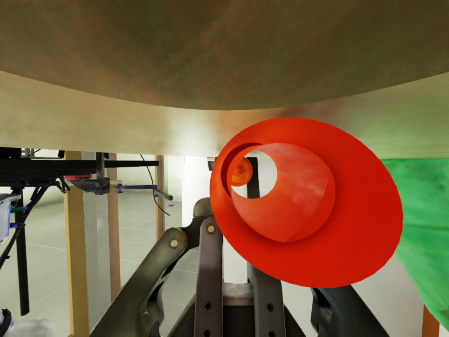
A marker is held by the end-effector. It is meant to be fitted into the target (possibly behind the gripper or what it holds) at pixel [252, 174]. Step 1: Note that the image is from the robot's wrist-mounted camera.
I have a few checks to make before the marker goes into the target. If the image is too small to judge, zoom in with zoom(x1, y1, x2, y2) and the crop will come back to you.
zoom(190, 120, 290, 220)
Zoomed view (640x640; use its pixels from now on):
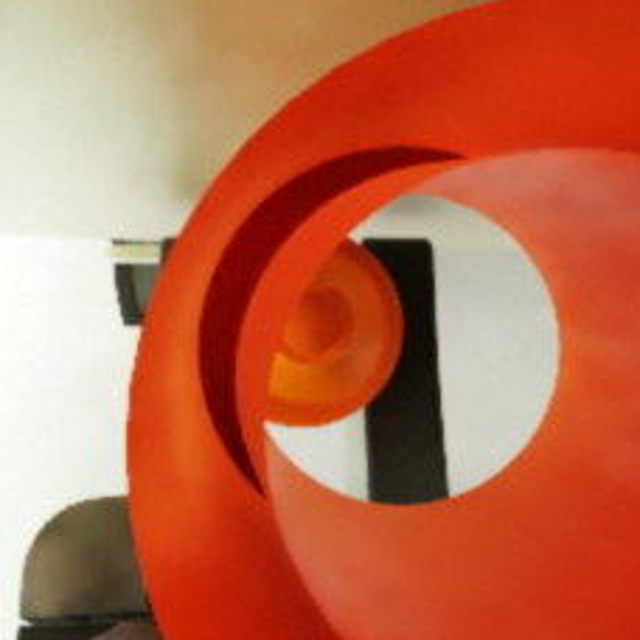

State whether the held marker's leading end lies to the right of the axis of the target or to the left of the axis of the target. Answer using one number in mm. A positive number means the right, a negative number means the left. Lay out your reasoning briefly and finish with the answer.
Leading end at [315, 321], target at [400, 350]
Gap along the axis ≈ 25.0 mm
Pushed straight in, it lands at [346, 353]
Its miss has a component of 53.8 px to the left
Scale that way ≈ 25.62 px/mm
Offset = 53.8 / 25.62 = 2.1 mm
Answer: -2.1

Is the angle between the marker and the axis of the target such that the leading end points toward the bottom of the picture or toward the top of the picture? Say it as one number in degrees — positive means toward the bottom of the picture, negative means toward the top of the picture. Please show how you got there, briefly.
Leading end at [315, 321]
50 mm back along its center line: [288, 331]
If it were straight, that would be at [294, 300]
The difference has a component of 31.0 px toward the bottom of the picture
At about 8.58 px/mm, that's 31.0 / 8.58 = 3.6 mm
Its tail end leans asin(3.6 / 50) = 4° that way, so its leading end points toward the top of the picture
Answer: -4

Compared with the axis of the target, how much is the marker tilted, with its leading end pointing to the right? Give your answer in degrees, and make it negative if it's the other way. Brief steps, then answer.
Leading end at [315, 321]
50 mm back along its center line: [288, 331]
If it were straight, that would be at [294, 300]
The difference has a component of 5.8 px to the left
At about 8.61 px/mm, that's 5.8 / 8.61 = 0.7 mm
Its tail end leans asin(0.7 / 50) = 1° that way, so its leading end points to the right
Answer: +1

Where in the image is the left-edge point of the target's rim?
[243, 349]

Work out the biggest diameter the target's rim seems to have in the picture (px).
314 px

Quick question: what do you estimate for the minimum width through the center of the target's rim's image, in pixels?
306 px

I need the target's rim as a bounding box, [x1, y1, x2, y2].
[246, 195, 555, 502]

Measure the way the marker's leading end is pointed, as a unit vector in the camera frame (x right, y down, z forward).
[-0.03, -0.03, -1.00]

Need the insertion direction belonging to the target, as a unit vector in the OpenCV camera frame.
[-0.05, 0.04, -1.00]
